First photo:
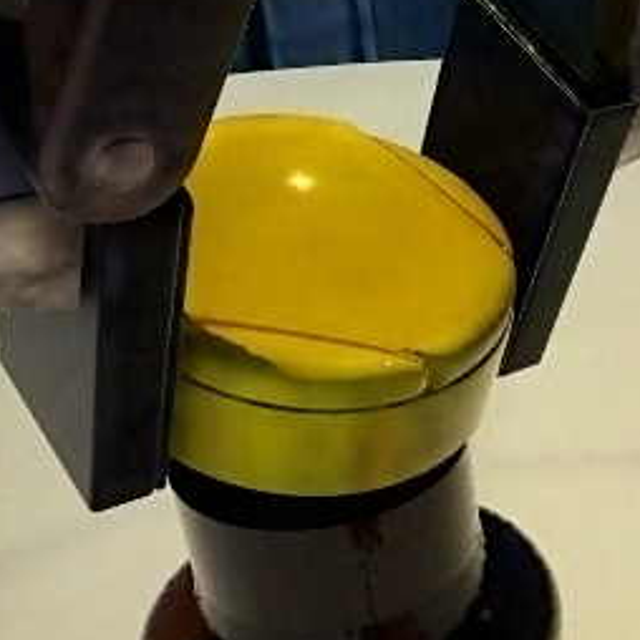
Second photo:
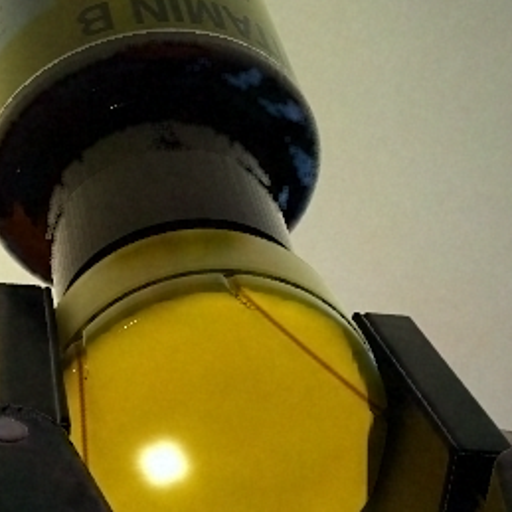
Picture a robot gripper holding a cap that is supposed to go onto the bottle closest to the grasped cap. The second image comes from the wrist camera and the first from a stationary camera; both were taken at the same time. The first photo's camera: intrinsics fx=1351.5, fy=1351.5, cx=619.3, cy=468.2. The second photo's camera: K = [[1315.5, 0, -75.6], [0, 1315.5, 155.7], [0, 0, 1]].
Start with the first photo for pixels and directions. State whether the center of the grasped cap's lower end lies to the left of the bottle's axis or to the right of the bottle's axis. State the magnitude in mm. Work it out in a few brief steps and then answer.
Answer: Leading end at (305, 354), bottle at (320, 441)
Gap along the axis ≈ 10.5 mm
Pushed straight on, it lands at (320, 439)
Its miss has a component of 1.1 px to the right
Scale that way ≈ 9.44 px/mm
Offset = 1.1 / 9.44 = 0.1 mm
Answer: 0.1 mm right
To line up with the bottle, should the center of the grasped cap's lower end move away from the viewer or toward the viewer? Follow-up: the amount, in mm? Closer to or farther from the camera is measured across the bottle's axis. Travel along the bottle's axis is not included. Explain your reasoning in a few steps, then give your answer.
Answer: The first photo: leading end at (305, 354), bottle at (320, 441)
The second photo: leading end at (193, 370), bottle at (181, 307)
Let g be the gap along the axis, d the offset away from the first photo's camera, and s the offset to the right in the first photo
s ≈ 0.1 mm
In the first photo it looks 9.1 mm out along the axis: 0.85 g + 0.53 d = 9.1
In the second photo it looks -0.4 mm across the axis (right is positive): -0.7 d - 0.72 s = -0.4
Solving: g = 10.4 mm, d = 0.5 mm
Answer: 0.5 mm toward
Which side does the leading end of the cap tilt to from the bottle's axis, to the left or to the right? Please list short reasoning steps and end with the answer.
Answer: Leading end at (305, 354)
10 mm back along its center line: (311, 280)
If it were straight, that would be at (288, 267)
The difference has a component of 20.0 px to the right
At about 10.28 px/mm, that's 20.0 / 10.28 = 1.9 mm
Its rear end leans asin(1.9 / 10) = 11° that way, so its leading end points to the left
Answer: left
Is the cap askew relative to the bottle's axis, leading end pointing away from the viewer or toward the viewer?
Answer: away
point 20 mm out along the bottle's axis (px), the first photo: (288, 273)
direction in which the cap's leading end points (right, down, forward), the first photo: [-0.23, 0.68, 0.70]
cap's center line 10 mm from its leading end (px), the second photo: (207, 415)
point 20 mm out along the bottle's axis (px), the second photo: (211, 430)
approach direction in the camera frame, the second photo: [-0.03, -0.65, 0.76]
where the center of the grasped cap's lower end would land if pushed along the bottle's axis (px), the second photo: (178, 309)
